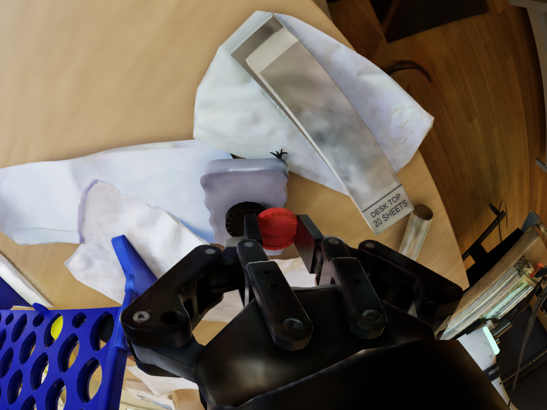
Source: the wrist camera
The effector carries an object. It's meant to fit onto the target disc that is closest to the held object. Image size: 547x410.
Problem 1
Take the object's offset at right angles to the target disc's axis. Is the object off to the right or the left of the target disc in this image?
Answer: The right
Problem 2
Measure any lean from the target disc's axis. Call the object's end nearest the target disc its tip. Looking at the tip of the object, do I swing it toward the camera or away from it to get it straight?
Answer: Toward
